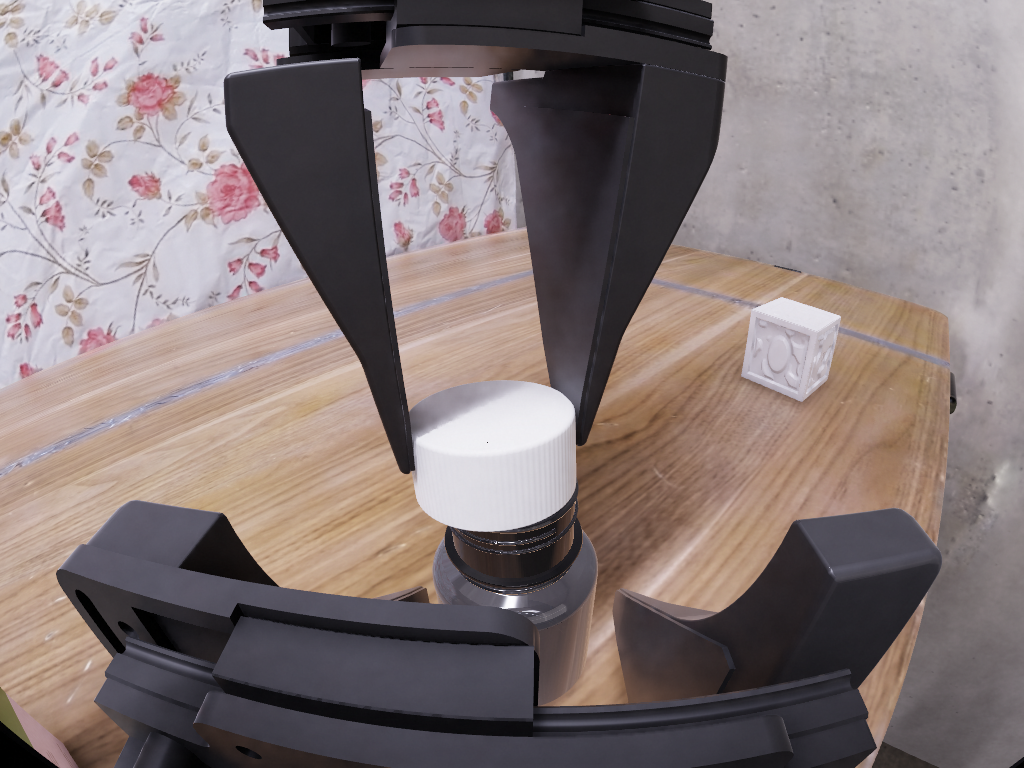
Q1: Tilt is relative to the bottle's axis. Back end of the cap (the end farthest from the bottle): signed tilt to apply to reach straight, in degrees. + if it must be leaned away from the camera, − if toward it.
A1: -6°
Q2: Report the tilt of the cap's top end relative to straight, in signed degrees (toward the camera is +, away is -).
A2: -6°
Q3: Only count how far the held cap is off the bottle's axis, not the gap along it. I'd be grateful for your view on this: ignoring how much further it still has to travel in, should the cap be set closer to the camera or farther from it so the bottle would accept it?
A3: farther
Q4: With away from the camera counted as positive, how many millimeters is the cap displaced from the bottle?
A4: -4.9 mm
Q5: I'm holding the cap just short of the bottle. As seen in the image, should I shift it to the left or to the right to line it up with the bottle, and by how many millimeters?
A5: To the right, 3.6 mm
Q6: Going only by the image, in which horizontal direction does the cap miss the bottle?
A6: Leftward
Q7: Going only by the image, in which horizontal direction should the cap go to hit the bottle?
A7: Rightward
